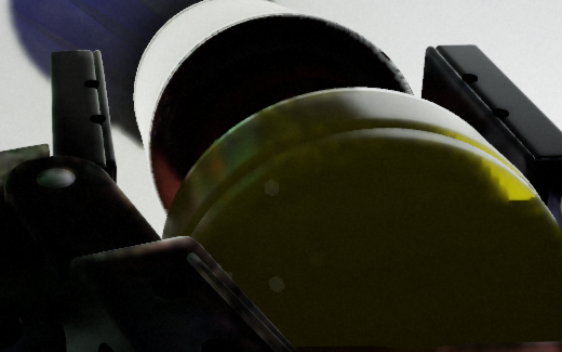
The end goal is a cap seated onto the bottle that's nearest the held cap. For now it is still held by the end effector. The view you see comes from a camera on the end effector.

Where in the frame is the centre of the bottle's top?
(312, 178)
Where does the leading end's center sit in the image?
(340, 253)
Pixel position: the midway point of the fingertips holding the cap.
(256, 104)
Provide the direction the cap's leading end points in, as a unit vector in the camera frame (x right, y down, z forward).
[0.00, -0.32, 0.95]
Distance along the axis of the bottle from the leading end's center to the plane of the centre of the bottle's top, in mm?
57.6 mm
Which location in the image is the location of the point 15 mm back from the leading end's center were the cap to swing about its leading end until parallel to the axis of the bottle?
(373, 295)
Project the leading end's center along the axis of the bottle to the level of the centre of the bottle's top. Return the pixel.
(262, 157)
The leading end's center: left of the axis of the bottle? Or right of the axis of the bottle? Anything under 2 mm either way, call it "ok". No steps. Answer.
left
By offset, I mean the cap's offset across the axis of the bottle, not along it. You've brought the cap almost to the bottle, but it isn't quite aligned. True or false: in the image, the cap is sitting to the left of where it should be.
True
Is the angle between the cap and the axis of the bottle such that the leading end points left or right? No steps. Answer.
left
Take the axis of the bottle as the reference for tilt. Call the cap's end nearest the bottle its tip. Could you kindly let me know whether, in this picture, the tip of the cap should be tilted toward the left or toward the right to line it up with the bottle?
The tip should be tilted toward the right.
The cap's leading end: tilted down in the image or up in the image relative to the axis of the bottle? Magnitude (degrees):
up, 16 deg
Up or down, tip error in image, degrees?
Up 16°
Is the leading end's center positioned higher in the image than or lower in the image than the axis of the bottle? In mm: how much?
higher, 3.3 mm
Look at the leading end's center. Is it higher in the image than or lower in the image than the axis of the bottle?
higher
